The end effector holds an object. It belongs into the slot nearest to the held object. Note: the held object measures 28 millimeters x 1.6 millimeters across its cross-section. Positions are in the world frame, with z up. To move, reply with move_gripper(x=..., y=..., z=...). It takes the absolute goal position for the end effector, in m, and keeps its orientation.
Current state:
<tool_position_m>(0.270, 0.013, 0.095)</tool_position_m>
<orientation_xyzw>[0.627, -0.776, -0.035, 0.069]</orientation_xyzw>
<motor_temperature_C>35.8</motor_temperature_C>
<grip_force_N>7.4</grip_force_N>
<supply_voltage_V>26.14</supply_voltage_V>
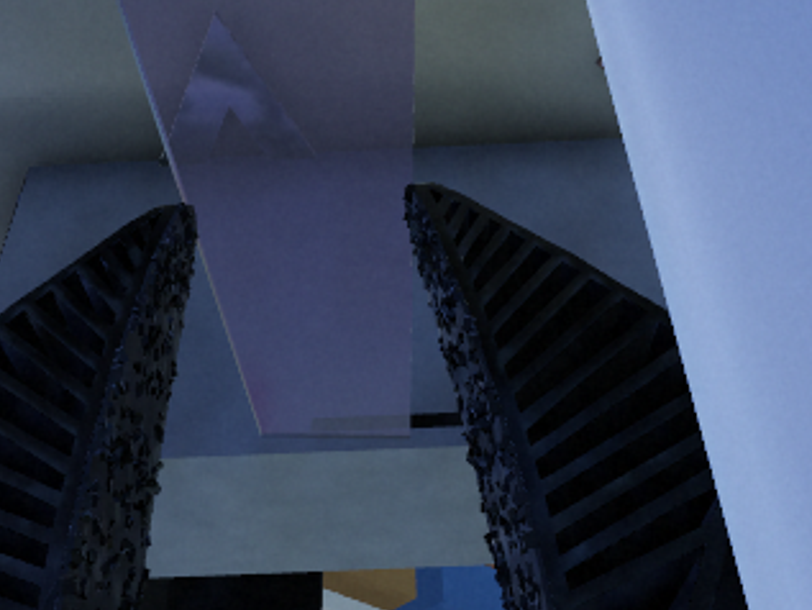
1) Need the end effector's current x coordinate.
0.270 m
